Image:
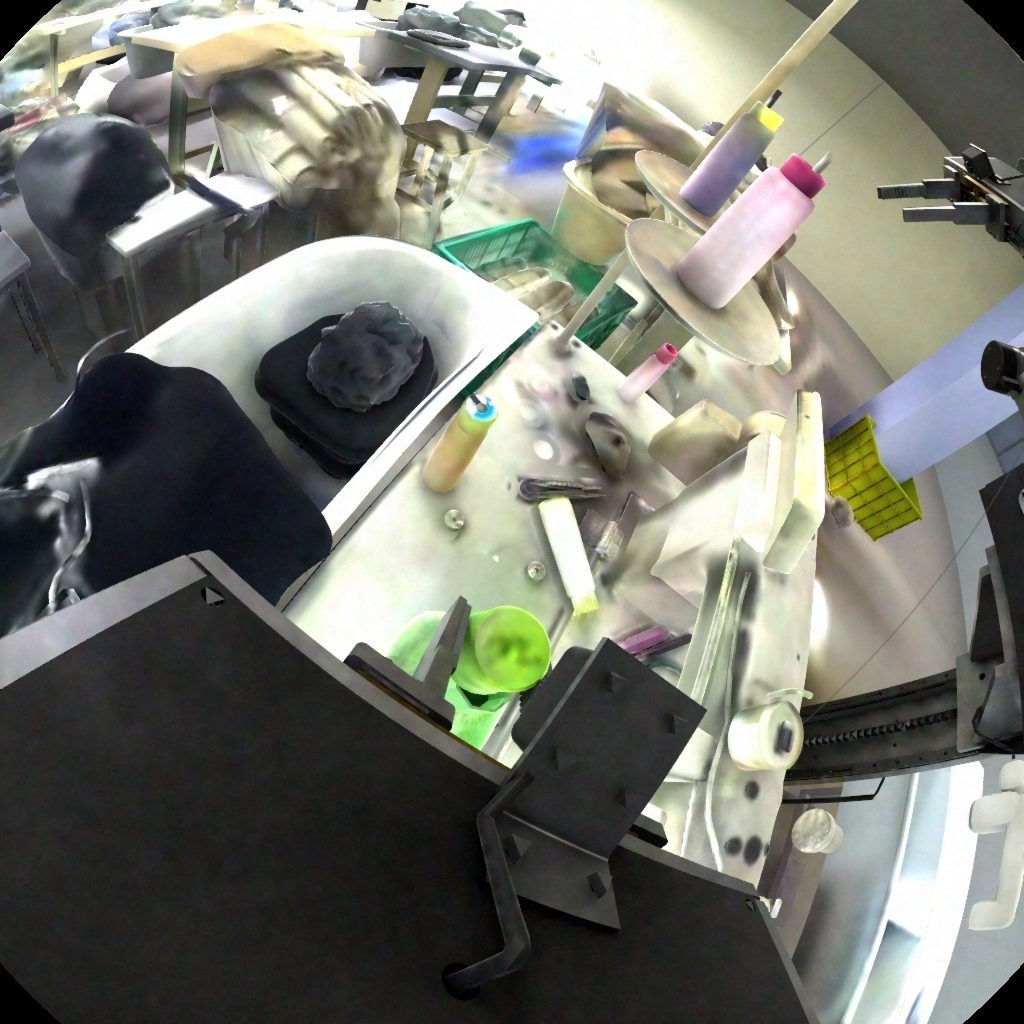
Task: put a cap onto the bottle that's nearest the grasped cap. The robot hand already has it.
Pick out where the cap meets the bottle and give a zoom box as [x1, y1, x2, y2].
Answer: [390, 580, 560, 750]
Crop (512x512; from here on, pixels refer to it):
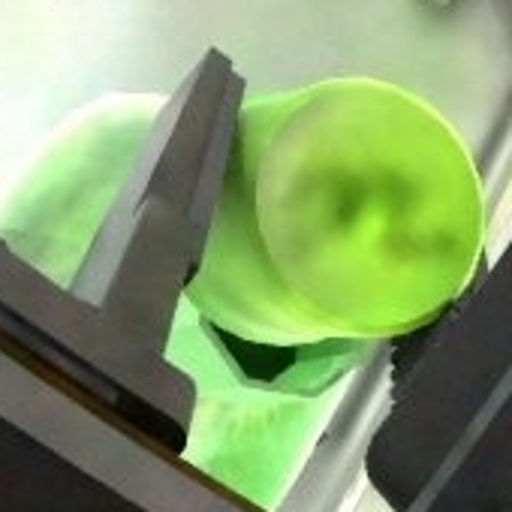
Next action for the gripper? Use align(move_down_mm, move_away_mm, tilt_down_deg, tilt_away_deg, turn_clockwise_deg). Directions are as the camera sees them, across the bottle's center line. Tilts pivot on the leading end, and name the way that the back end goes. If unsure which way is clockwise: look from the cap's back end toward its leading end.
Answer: align(12.8, 3.9, -1, 1, 0)
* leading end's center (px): [276, 219]
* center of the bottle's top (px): [292, 303]
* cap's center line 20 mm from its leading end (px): [328, 200]
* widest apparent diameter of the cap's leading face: 254 px
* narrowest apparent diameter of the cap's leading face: 232 px
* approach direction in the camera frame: [-0.41, 0.41, 0.81]
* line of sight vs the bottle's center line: 22 deg
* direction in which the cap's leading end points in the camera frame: [-0.40, 0.39, 0.83]
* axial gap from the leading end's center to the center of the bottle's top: 14.7 mm
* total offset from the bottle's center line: 13.4 mm
